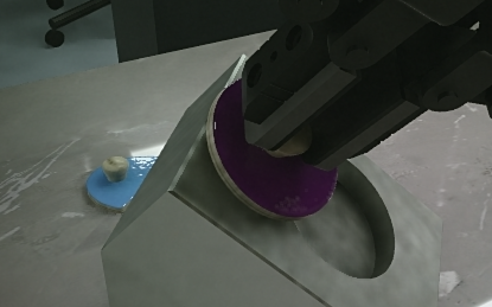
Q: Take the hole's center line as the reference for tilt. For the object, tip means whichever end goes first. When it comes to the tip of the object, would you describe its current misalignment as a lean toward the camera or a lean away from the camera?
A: Away

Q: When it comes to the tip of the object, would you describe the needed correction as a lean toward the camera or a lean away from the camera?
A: Toward

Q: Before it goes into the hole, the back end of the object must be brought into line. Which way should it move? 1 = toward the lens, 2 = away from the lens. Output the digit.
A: 2

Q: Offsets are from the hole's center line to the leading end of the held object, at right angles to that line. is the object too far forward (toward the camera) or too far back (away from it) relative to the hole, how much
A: too far forward, 14 mm

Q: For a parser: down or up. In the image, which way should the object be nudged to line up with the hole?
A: down

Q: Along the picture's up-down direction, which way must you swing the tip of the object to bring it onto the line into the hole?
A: Downward
